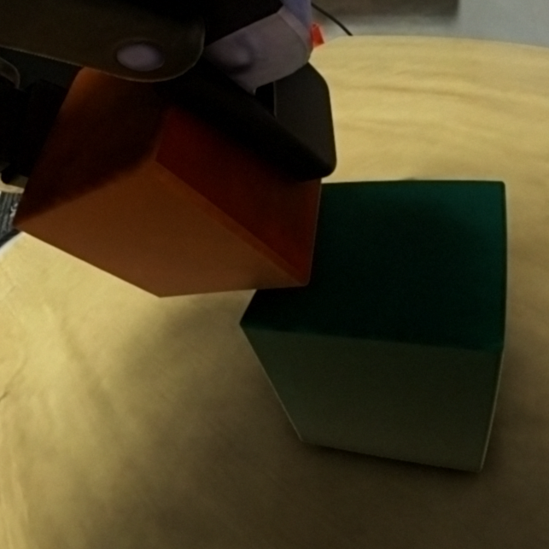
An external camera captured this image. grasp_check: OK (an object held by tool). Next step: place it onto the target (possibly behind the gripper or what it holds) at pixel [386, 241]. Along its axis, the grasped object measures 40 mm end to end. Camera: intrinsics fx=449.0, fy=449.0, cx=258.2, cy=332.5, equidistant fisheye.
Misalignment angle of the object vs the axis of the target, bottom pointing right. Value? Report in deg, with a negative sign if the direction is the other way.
17
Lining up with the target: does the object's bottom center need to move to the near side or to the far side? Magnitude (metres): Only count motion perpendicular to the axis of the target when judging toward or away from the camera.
Near side, 0.0118 m
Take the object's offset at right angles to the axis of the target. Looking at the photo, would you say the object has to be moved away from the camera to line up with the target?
No
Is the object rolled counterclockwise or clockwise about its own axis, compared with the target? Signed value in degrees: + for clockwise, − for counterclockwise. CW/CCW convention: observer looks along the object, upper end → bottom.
-2
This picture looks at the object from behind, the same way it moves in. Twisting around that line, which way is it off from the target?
Counterclockwise.
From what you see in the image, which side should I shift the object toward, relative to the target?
The right
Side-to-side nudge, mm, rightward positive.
27.2 mm
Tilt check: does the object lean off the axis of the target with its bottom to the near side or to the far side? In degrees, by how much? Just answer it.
Far side, 18°
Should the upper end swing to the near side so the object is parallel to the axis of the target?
No
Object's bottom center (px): [241, 210]
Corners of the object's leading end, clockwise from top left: [194, 160], [330, 120], [311, 287], [159, 299]
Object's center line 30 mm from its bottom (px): [141, 132]
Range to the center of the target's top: 9.4 cm
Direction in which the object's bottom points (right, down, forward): [0.55, 0.28, 0.78]
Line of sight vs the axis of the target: 52°
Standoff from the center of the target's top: 0.0109 m
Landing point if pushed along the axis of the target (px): [258, 247]
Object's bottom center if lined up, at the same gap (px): [377, 197]
